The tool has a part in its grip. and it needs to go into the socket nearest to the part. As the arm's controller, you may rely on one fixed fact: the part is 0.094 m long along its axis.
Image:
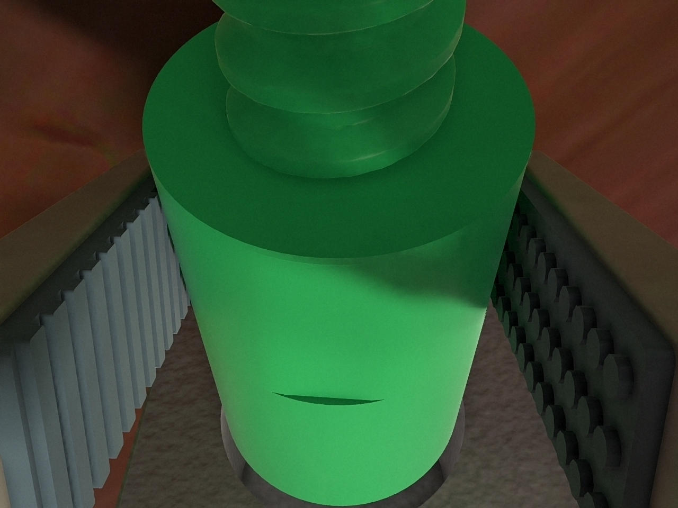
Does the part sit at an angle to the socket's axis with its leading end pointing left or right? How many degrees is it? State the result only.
0°
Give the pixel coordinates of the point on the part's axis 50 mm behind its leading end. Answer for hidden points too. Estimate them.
[339, 207]
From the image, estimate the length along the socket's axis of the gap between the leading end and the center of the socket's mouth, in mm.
10.3 mm
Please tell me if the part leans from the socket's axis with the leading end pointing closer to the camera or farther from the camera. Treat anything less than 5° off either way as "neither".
neither
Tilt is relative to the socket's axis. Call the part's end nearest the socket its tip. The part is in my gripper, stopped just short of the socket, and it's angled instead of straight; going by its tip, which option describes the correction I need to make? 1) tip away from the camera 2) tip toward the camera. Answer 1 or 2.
2
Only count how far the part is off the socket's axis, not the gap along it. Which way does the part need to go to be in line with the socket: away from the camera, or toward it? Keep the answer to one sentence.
It needs to go away from the camera.
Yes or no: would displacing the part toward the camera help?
No
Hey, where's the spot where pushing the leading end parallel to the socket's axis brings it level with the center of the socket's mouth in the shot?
[341, 417]
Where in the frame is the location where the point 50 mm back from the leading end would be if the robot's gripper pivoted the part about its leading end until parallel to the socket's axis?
[341, 192]
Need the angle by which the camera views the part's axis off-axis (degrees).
27°
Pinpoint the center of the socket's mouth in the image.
[342, 408]
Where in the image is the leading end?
[341, 389]
